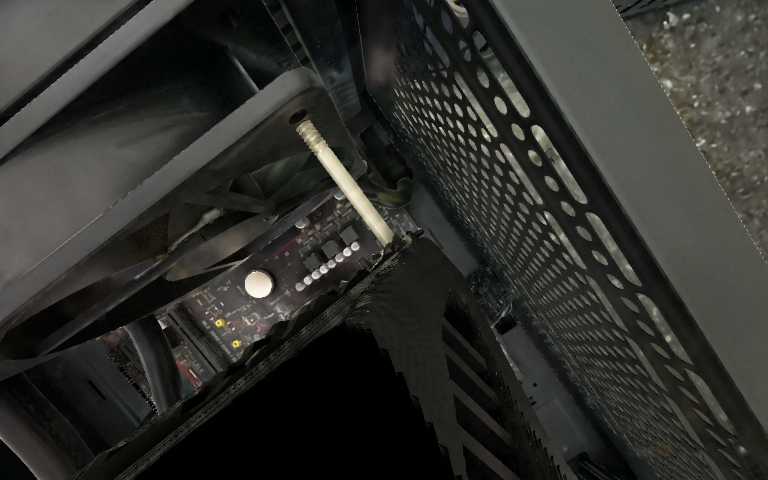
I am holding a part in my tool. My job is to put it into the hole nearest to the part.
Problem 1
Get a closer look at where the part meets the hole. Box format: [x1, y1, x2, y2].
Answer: [250, 60, 450, 260]
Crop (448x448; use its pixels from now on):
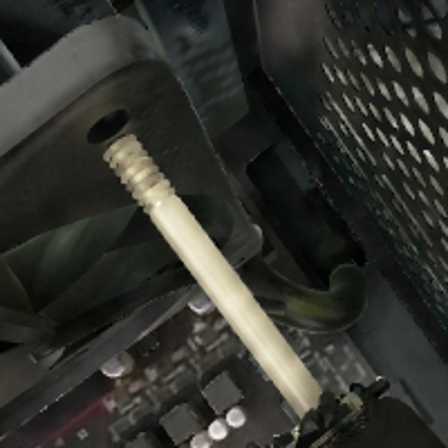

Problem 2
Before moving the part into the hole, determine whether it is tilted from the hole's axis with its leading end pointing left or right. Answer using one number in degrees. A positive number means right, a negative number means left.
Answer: -1

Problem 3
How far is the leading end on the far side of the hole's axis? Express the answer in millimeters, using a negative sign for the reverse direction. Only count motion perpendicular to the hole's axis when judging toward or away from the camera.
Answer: 2.9

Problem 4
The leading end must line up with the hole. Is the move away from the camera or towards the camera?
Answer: towards
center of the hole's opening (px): (108, 126)
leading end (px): (116, 143)
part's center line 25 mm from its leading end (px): (286, 370)
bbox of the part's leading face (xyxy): [100, 129, 132, 156]
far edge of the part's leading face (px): (120, 149)
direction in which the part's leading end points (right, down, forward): [-0.60, -0.80, -0.10]

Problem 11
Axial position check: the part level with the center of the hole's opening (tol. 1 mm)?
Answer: yes
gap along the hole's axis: 0.4 mm
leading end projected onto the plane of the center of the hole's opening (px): (113, 139)
